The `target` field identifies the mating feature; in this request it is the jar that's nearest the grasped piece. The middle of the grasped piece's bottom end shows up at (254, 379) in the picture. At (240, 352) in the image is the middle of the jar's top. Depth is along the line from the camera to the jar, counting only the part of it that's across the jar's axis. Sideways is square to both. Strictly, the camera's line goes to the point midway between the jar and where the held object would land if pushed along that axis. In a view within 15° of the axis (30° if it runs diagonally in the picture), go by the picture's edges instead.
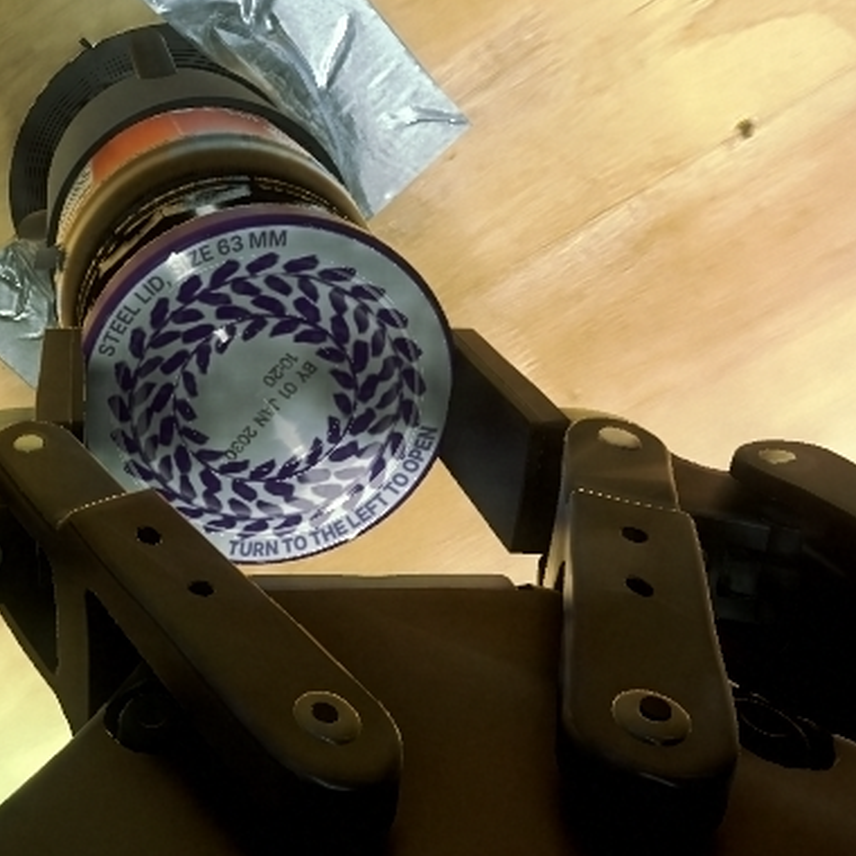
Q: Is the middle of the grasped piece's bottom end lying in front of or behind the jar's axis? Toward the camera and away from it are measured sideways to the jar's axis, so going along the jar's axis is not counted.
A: Behind

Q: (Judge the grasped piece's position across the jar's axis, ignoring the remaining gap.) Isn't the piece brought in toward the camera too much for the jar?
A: No

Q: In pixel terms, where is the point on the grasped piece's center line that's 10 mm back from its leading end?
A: (266, 404)

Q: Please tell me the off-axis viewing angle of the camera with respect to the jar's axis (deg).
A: 25

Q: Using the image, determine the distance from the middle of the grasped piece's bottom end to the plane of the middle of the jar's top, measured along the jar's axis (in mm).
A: 5.4

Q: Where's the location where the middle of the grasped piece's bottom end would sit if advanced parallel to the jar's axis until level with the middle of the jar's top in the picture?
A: (249, 367)

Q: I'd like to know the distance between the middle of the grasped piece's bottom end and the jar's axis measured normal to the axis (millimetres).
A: 3.5
